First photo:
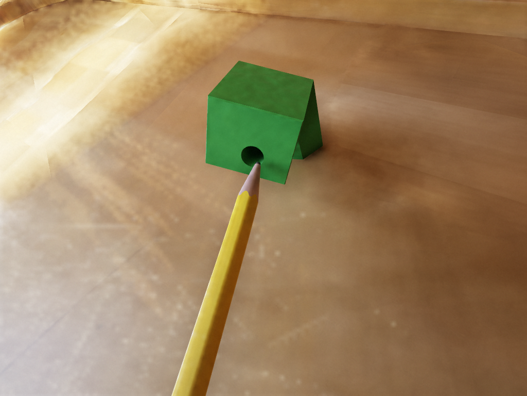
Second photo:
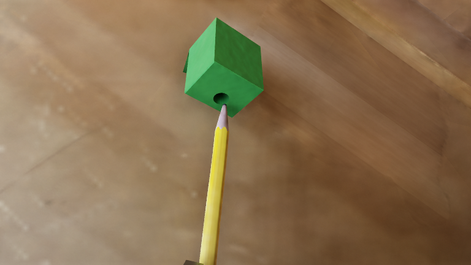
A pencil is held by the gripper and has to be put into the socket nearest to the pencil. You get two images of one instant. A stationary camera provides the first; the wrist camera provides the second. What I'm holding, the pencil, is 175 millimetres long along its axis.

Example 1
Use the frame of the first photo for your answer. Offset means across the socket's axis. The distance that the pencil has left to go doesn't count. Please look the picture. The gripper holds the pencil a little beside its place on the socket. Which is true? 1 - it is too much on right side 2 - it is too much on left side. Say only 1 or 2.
1

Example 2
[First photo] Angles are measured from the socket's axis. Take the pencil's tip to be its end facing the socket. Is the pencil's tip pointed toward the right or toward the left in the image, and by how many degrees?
Toward the left, 4°

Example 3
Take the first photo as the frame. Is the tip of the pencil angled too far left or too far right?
Too far left

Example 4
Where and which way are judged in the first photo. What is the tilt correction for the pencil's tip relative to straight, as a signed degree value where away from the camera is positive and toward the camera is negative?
+10°

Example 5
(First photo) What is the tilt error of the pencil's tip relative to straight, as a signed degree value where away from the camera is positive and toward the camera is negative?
-10°

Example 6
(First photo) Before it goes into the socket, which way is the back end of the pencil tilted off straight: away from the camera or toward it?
The back end is tilted 10° away from the camera.
